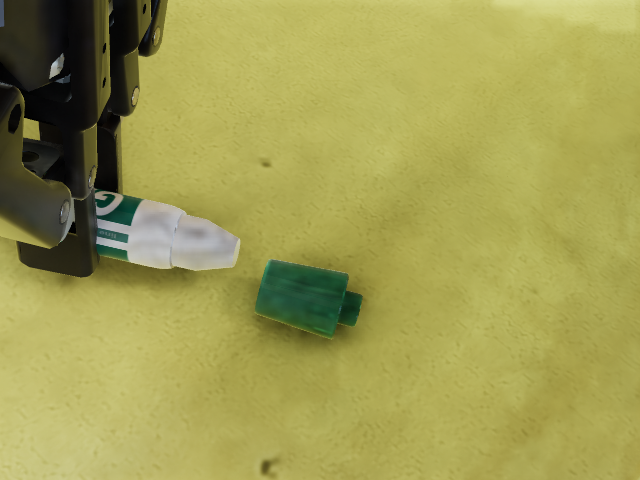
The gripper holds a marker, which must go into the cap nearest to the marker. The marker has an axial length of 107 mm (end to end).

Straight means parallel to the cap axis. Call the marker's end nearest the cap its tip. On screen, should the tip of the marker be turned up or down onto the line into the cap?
down
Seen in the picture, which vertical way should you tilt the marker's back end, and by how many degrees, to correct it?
Up, 2°
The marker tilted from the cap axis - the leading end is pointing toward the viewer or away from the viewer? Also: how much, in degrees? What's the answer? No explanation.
Toward, 3 degrees
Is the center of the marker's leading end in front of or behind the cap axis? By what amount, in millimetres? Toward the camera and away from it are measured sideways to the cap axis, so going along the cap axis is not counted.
Unclear from this view: probably between 18 mm in front and 2 mm in front. A closer look or another angle would help.
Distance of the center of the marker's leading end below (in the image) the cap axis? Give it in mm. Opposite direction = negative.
-7
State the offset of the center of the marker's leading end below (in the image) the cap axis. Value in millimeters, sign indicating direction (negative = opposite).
-7
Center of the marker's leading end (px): x=236, y=252
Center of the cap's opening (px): x=262, y=285
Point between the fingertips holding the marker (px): x=73, y=235
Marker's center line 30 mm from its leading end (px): x=130, y=229
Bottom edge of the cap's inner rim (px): x=255, y=311
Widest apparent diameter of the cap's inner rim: 52 px
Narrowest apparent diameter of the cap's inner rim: 4 px
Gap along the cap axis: 9 mm
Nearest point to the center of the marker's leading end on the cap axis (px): x=232, y=278
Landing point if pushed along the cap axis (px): x=266, y=260
